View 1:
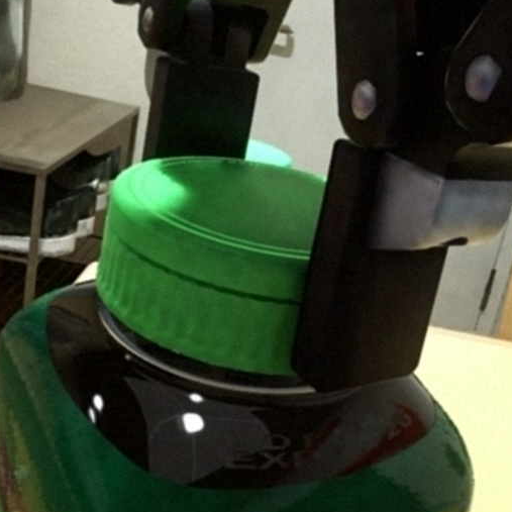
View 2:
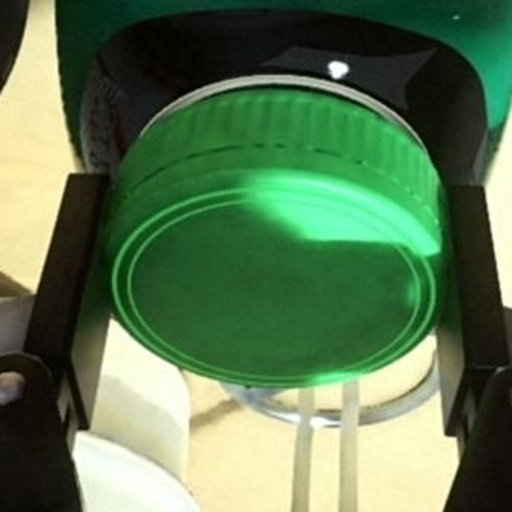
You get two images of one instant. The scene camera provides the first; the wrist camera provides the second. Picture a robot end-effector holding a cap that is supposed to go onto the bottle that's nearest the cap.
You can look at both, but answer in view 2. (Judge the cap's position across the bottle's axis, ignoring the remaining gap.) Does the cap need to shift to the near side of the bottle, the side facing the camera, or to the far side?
near

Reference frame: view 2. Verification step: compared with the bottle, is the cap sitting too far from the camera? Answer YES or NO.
YES
